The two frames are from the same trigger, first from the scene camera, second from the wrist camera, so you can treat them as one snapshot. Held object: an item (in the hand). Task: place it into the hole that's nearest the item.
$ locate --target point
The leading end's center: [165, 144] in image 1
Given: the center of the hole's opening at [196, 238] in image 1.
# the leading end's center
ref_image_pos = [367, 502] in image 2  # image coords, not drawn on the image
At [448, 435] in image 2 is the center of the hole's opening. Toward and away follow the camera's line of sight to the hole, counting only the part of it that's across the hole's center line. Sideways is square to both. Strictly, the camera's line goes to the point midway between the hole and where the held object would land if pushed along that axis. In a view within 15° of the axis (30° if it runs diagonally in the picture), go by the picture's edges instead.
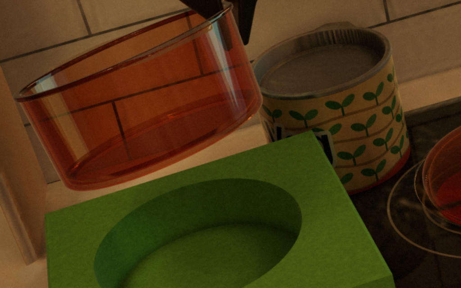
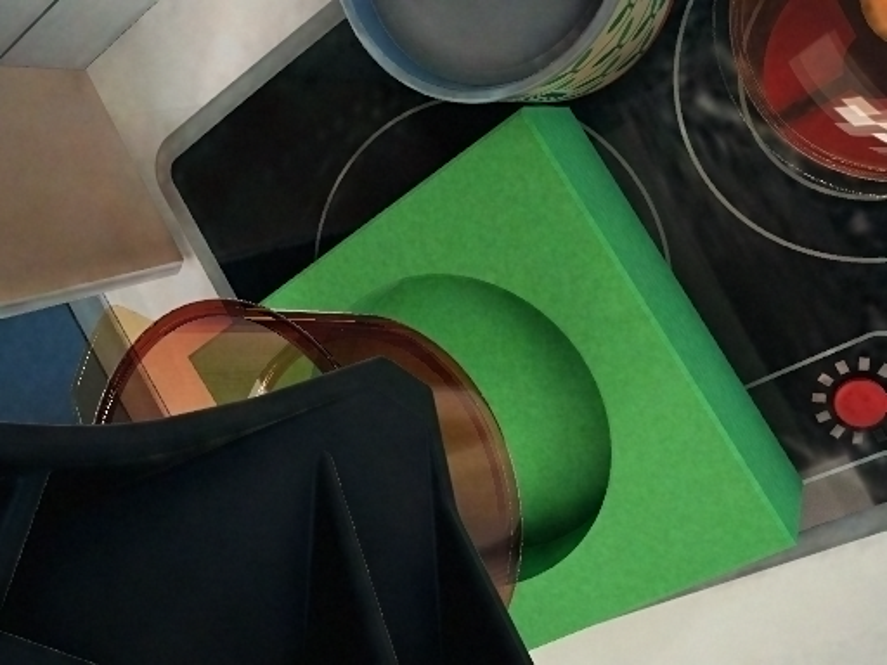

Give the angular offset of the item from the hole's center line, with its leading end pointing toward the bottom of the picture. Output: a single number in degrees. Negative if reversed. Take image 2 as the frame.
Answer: 17
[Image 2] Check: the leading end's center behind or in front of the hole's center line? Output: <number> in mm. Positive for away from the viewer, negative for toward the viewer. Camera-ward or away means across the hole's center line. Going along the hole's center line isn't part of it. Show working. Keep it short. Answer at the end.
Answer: Image 2: leading end at [367, 502], hole at [448, 435]
Image 1: leading end at [165, 144], hole at [196, 238]
Let g be the gap along the axis, d the offset away from image 2's camera, and s the offset downward in image 2
s ≈ -0.2 mm
In image 2 it looks 22.1 mm out along the axis: 0.51 g + 0.86 d = 22.1
In image 1 it looks 36.2 mm out along the axis: 0.84 g - 0.07 d - 0.53 s = 36.2
Solving: g = 43.0 mm, d = 0.2 mm
=> 0.2
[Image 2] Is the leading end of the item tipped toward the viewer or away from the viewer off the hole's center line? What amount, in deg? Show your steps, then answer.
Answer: Leading end at [367, 502]
10 mm back along its center line: [333, 511]
If it were straight, that would be at [343, 521]
The difference has a component of 2.6 px away from the viewer
At about 3.96 px/mm, that's 2.6 / 3.96 = 0.7 mm
Its back end leans asin(0.7 / 10) = 4° that way, so its leading end points toward the viewer
=> 4° toward
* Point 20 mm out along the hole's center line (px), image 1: [182, 195]
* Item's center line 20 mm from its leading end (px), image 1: [143, 95]
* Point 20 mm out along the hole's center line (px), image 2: [415, 463]
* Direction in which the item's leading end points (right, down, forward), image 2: [0.60, -0.03, 0.80]
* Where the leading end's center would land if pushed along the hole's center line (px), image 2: [447, 436]
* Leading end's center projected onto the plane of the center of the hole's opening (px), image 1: [195, 238]
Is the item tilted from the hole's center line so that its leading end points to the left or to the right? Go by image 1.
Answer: Right
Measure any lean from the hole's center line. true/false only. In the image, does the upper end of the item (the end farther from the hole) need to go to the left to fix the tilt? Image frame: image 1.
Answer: false
